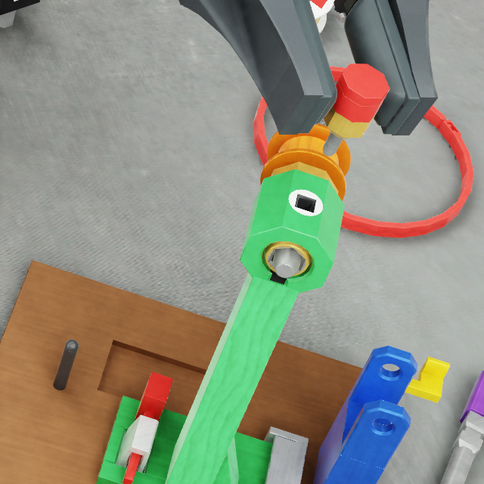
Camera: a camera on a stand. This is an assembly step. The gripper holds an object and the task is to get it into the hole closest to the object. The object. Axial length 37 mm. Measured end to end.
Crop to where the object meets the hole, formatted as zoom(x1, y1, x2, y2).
zoom(200, 80, 380, 260)
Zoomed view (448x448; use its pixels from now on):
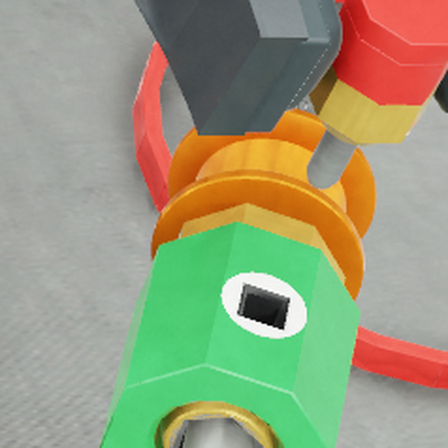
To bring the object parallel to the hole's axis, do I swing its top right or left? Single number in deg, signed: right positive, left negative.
-3
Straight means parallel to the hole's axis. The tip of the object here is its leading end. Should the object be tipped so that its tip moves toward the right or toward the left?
Its tip should move toward the right.
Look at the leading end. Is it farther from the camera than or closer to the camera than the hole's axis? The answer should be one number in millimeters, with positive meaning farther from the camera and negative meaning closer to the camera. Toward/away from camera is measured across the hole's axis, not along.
1
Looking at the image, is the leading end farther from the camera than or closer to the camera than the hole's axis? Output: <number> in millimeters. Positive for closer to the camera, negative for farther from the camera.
-1
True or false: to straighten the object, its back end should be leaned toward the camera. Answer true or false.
false
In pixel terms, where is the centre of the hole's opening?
[264, 305]
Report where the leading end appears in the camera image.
[318, 181]
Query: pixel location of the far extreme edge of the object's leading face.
[322, 171]
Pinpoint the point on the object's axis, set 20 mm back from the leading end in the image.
[369, 86]
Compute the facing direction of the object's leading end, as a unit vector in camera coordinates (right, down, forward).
[-0.31, 0.61, 0.72]
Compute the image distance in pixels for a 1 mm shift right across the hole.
6.9
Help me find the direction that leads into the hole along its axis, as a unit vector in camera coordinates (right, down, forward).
[-0.28, 0.66, 0.70]
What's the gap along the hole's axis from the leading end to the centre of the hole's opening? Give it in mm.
25 mm
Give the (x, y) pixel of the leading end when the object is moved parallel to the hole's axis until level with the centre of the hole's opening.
[264, 301]
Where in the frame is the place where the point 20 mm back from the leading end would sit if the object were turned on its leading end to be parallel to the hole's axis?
[364, 79]
